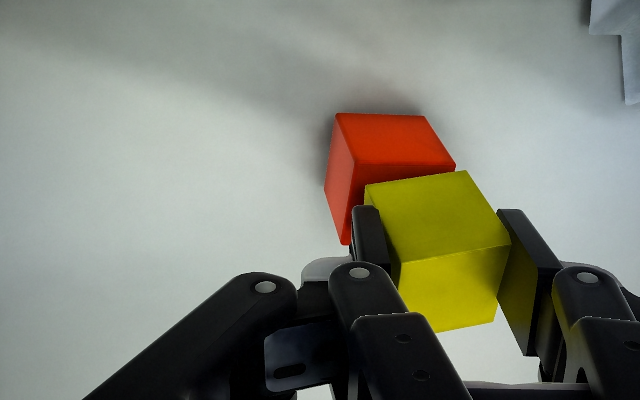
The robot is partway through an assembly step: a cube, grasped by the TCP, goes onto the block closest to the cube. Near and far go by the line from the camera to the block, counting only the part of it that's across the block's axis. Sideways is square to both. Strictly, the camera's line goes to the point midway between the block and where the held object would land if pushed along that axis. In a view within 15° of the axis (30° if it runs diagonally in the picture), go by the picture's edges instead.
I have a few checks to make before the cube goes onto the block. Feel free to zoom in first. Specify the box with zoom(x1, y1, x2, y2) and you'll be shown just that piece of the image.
zoom(310, 120, 580, 390)
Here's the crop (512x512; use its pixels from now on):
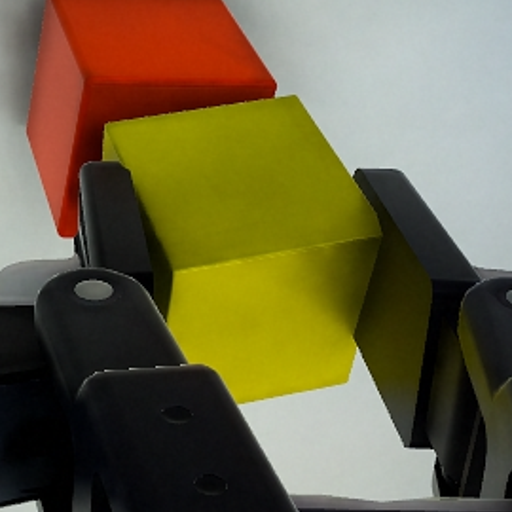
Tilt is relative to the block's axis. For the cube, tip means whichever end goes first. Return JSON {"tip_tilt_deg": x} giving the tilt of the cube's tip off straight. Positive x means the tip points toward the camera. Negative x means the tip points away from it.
{"tip_tilt_deg": 6}
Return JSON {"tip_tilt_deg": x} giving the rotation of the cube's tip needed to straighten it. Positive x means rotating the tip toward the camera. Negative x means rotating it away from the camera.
{"tip_tilt_deg": -6}
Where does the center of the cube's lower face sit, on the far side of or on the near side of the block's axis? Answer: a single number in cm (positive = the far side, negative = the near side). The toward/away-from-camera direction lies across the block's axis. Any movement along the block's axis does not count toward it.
0.3
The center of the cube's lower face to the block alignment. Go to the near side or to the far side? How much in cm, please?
Near side, 0.3 cm
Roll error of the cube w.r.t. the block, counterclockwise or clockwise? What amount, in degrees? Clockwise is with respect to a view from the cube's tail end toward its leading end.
Counterclockwise, 8 degrees
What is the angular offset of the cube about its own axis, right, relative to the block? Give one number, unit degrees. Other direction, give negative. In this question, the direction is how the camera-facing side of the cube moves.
-8
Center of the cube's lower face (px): (191, 185)
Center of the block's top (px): (167, 165)
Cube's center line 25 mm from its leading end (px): (253, 305)
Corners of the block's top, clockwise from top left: (87, 80), (282, 83), (237, 239), (57, 243)
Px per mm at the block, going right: 6.6
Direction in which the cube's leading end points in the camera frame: [-0.23, -0.63, 0.74]
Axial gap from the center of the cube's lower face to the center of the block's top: 0.3 cm
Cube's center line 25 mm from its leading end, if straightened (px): (246, 295)
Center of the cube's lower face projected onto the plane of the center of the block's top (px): (185, 173)
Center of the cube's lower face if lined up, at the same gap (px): (172, 176)
